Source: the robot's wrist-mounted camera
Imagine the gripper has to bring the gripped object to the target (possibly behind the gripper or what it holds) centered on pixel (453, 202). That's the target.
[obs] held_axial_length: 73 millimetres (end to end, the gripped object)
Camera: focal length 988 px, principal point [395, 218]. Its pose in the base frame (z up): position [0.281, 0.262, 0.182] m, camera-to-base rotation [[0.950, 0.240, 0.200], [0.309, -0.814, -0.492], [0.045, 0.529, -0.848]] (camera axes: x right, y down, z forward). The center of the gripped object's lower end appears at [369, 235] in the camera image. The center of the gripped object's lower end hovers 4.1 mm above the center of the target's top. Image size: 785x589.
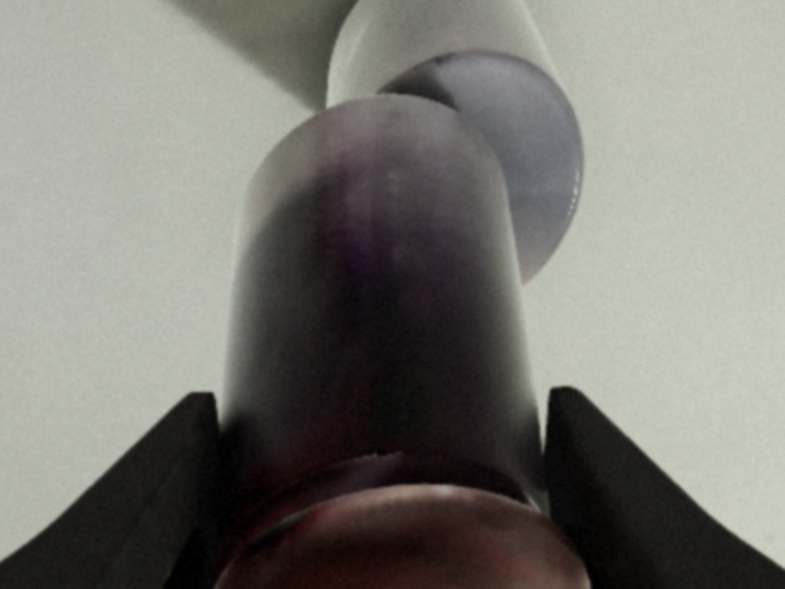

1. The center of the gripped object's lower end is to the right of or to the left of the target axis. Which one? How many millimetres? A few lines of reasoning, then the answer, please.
Leading end at [369, 235], target at [453, 202]
Gap along the axis ≈ 4.1 mm
Pushed straight on, it lands at [368, 221]
Its miss has a component of 85.7 px to the left
Scale that way ≈ 6.53 px/mm
Offset = 85.7 / 6.53 = 13.1 mm
Answer: Left, 13.1 mm
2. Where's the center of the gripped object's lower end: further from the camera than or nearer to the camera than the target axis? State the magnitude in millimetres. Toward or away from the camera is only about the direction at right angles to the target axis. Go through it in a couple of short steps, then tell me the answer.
Leading end at [369, 235], target at [453, 202]
Gap along the axis ≈ 4.1 mm
Pushed straight on, it lands at [368, 221]
Its miss has a component of 9.5 px further from the camera
Scale that way ≈ 5.56 px/mm
Offset = 9.5 / 5.56 = 1.7 mm
Answer: Further, 1.7 mm
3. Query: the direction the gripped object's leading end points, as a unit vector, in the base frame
[-0.02, 0.08, -1.00]
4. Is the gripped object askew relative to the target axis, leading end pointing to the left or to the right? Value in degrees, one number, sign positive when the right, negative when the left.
1
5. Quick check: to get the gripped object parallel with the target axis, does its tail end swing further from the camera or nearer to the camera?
Nearer
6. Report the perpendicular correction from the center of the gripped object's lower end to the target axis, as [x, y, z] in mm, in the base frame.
[11.3, 6.9, 0.0]
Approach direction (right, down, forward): [-0.04, -0.53, 0.85]
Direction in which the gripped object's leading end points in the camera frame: [-0.04, -0.60, 0.80]
